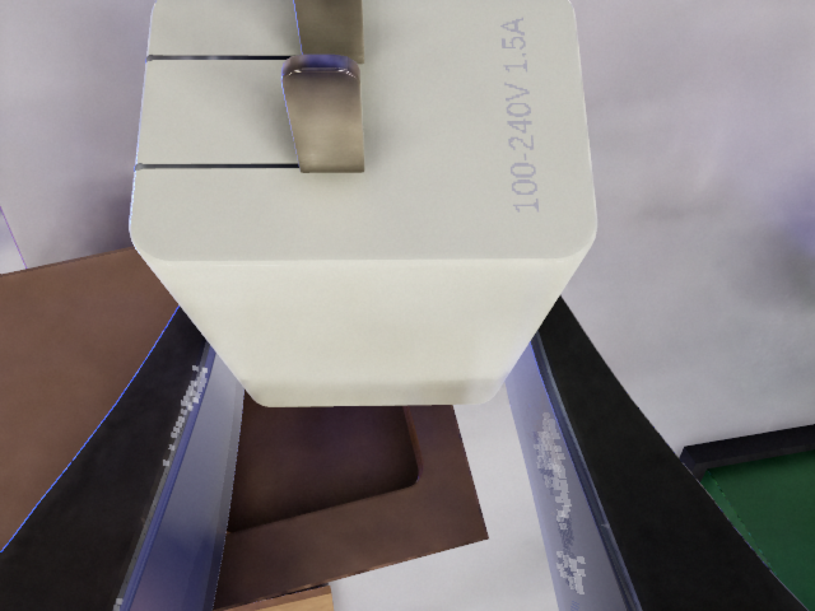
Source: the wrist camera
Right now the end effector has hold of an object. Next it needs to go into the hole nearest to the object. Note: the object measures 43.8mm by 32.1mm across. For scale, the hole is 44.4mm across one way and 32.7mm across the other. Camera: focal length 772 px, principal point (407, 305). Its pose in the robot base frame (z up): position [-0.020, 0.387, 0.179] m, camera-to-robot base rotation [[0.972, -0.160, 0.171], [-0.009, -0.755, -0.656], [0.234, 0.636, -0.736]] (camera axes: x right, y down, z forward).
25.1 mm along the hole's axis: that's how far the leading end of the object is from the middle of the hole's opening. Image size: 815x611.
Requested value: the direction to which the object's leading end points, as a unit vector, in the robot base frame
[0.08, -0.86, -0.50]
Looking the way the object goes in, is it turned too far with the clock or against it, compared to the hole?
With it
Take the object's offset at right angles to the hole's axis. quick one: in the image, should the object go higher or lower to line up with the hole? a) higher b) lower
b
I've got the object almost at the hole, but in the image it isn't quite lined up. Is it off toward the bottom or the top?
top
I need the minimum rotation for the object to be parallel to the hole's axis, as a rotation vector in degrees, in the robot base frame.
[2, 1, -1]
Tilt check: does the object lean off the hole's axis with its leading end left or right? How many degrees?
right, 1°
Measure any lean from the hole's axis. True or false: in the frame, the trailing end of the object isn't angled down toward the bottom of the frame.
True
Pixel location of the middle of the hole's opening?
(302, 429)
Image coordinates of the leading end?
(373, 317)
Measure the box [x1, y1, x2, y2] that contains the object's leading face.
[245, 233, 501, 408]
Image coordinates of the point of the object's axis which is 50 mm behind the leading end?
(368, 185)
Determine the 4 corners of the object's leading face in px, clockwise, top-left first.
(254, 235), (491, 233), (501, 404), (245, 408)
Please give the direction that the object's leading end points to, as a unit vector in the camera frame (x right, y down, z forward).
[-0.03, 0.32, 0.95]
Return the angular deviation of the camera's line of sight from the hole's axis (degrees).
9°
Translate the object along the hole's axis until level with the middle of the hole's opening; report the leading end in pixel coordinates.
(373, 350)
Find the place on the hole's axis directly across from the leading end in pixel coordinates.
(290, 408)
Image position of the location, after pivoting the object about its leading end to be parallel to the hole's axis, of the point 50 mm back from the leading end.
(377, 198)
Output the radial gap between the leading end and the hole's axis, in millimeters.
21.7 mm
